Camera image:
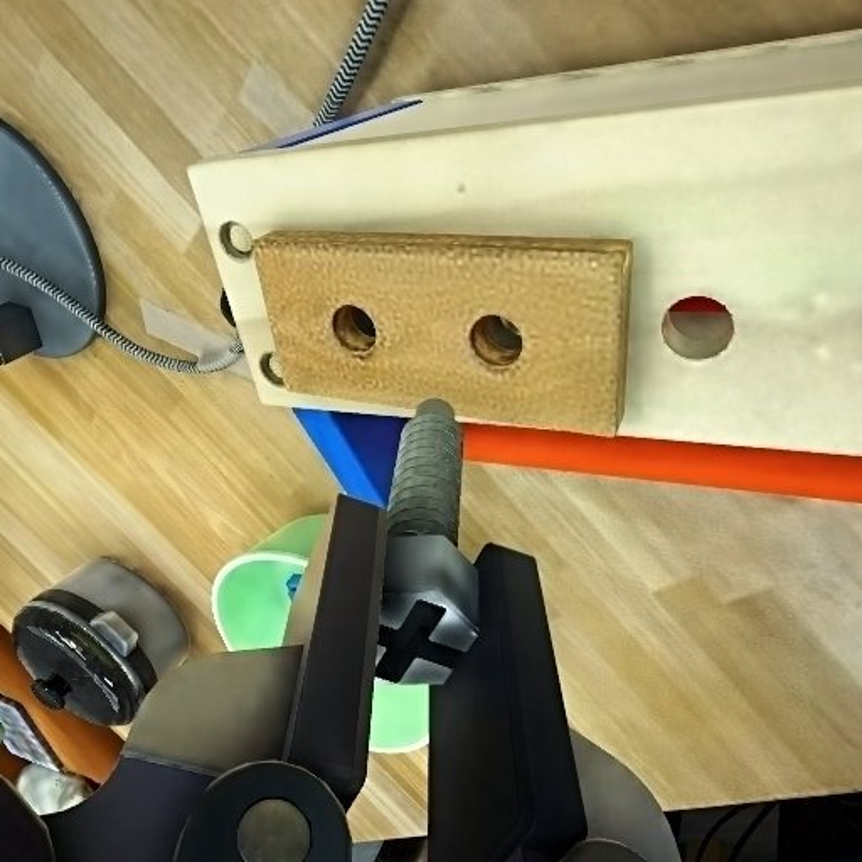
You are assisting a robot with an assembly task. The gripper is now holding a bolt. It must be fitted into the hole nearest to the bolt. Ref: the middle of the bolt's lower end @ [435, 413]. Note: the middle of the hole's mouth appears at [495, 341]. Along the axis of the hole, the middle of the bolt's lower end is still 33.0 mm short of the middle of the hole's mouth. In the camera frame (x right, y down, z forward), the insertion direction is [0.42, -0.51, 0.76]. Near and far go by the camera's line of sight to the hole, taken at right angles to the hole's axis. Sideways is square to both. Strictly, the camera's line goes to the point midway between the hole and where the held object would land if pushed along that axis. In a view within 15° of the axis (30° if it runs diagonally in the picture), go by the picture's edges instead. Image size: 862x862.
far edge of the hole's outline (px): [480, 359]
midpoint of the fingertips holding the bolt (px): [409, 579]
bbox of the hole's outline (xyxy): [469, 315, 521, 366]
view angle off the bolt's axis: 34 degrees
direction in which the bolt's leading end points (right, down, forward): [0.07, -0.57, 0.82]
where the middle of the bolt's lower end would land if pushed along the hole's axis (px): [497, 340]
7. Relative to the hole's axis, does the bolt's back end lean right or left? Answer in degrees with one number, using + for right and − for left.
18
